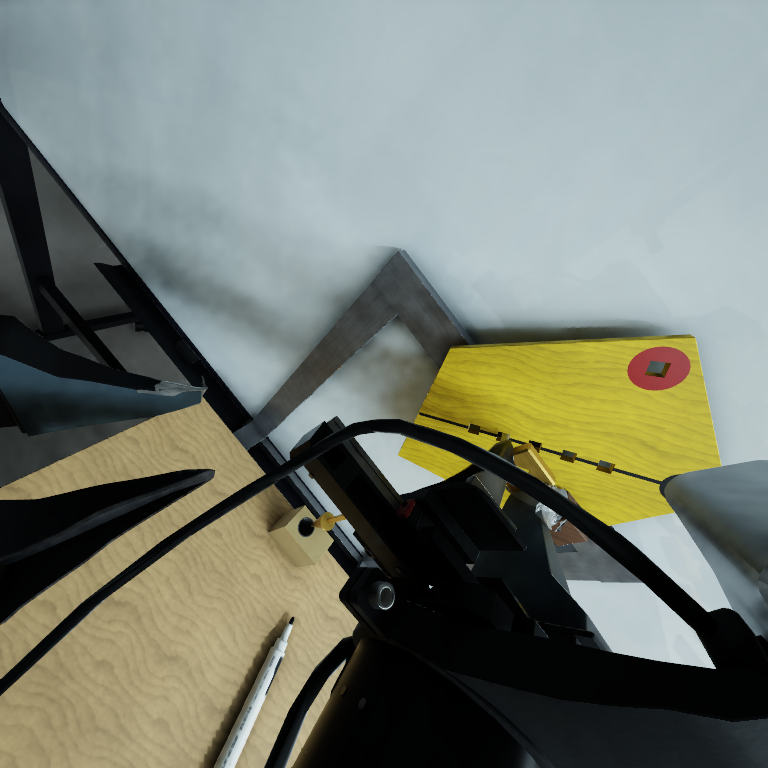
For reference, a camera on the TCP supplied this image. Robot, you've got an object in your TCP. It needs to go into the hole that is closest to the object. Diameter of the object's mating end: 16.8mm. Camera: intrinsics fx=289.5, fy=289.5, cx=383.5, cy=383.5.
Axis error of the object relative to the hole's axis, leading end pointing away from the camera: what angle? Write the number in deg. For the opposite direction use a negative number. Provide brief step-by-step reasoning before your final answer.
If it were straight, the object would be seen about 27° from end-on
It's seen about 28° from end-on
Its tail end leans 28 - 27 = 1° away from the camera, so its leading end points toward the camera
Answer: -1
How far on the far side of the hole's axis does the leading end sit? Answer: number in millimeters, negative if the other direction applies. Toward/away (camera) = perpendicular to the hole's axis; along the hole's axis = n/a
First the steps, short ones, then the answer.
Leading end at (311, 525), hole at (306, 527)
Gap along the axis ≈ 7.7 mm
Pushed straight in, it lands at (308, 526)
Its miss has a component of 2.0 px away from the camera
Scale that way ≈ 0.89 px/mm
Offset = 2.0 / 0.89 = 2.2 mm
Answer: 2.2
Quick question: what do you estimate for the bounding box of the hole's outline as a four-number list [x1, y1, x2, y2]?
[298, 518, 314, 536]
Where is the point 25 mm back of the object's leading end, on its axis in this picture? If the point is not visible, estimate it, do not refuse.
(323, 522)
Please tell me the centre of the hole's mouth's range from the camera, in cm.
35.7 cm
